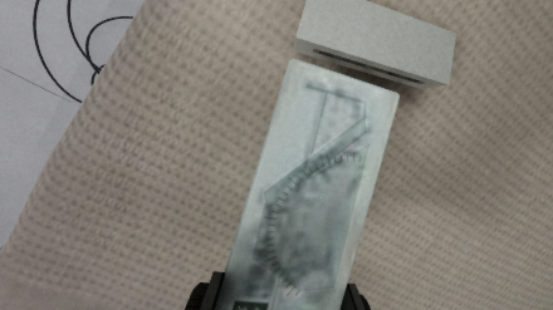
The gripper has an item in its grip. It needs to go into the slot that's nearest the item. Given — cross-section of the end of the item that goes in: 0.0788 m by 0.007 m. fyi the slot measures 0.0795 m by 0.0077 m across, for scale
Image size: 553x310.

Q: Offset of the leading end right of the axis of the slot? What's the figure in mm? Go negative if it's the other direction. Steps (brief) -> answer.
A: Leading end at (348, 76), slot at (371, 67)
Gap along the axis ≈ 14.3 mm
Pushed straight in, it lands at (352, 56)
Its miss has a component of 20.1 px left
Scale that way ≈ 1.41 px/mm
Offset = 20.1 / 1.41 = 14.3 mm
Final answer: -14.3
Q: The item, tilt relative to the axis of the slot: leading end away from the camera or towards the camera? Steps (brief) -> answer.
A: If it were straight, the item would be seen about 77° from end-on
It's seen about 83° from end-on
Its rear end leans 83 - 77 = 6° away from the camera, so its leading end points towards the camera
Final answer: towards
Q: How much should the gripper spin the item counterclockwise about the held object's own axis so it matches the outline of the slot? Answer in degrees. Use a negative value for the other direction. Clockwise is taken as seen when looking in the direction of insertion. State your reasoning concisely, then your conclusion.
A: Across its leading end, its midline runs from (291, 57) to (399, 93)
Matched to the slot, that would run from (291, 57) to (400, 93)
So it's rolled about 2° clockwise
Final answer: 2
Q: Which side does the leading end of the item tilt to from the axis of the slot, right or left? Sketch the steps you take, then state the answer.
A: Leading end at (348, 76)
50 mm back along its center line: (326, 149)
If it were straight, that would be at (330, 152)
The difference has a component of 5.5 px left
At about 1.57 px/mm, that's 5.5 / 1.57 = 3.5 mm
Its rear end leans asin(3.5 / 50) = 4° that way, so its leading end points right
Final answer: right
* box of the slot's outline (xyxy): [318, 50, 420, 82]
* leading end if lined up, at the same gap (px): (367, 86)
